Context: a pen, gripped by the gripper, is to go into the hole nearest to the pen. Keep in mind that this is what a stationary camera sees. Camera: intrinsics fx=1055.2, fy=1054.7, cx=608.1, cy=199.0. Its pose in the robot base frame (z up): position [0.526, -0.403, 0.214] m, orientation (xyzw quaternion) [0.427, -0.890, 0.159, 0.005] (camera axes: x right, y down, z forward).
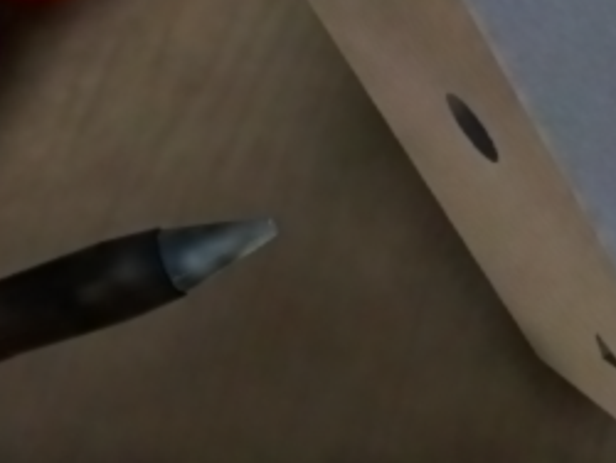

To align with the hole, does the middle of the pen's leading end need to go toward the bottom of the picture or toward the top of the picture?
down

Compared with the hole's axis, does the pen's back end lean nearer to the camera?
no

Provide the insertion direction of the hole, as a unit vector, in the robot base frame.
[0.00, -1.00, 0.00]

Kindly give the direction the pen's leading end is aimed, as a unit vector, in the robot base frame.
[-0.32, -0.93, 0.15]

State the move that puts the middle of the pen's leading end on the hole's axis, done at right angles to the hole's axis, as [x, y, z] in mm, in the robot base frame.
[-4.4, 0.0, -0.4]

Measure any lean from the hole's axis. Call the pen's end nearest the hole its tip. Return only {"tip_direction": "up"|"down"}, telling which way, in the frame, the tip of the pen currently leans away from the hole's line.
{"tip_direction": "down"}

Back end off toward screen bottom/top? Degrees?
Toward screen top, 15°

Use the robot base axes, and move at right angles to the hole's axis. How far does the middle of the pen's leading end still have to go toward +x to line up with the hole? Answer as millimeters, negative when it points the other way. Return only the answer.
-4
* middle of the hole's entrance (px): [472, 128]
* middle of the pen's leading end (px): [274, 225]
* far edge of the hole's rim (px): [464, 132]
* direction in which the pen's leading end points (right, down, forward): [0.94, -0.34, 0.09]
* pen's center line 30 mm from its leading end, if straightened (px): [55, 378]
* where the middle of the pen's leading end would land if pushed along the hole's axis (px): [451, 102]
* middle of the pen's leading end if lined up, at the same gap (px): [295, 253]
